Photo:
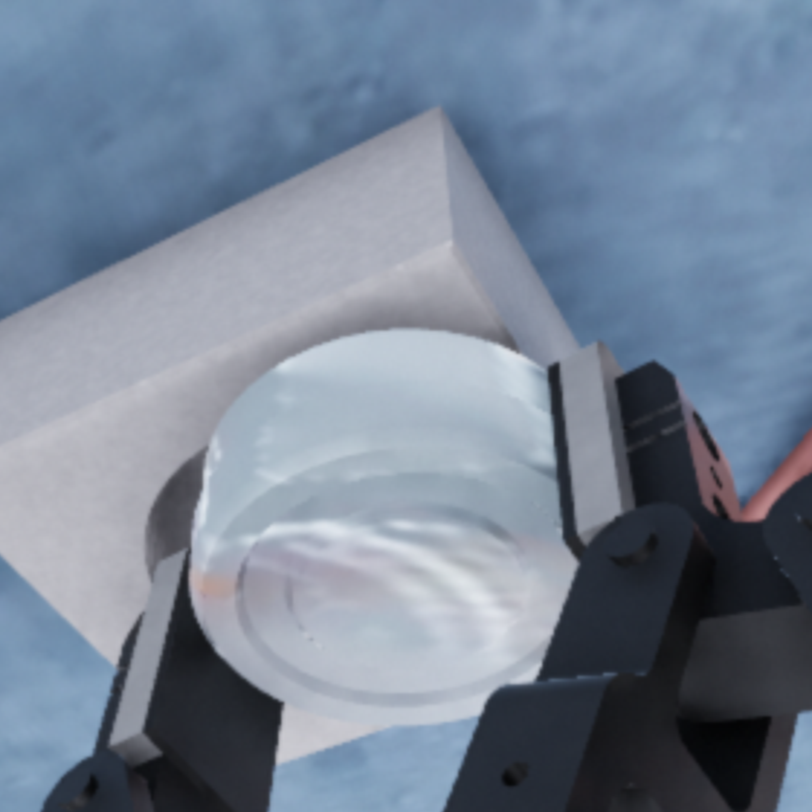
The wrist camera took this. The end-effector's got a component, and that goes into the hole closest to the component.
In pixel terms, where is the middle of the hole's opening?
(335, 556)
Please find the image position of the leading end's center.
(399, 473)
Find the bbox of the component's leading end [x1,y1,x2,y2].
[207, 321, 591, 601]
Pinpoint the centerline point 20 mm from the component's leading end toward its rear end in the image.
(408, 587)
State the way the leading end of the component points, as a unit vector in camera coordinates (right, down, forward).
[-0.02, -0.69, 0.73]
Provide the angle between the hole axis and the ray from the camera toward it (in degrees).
46°
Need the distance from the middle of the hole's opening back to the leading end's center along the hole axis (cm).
0.22 cm
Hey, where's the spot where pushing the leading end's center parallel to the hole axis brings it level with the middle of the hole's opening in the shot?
(398, 462)
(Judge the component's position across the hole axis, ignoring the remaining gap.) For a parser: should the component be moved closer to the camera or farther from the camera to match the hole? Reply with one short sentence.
It should be moved farther from the camera.
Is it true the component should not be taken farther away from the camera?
No
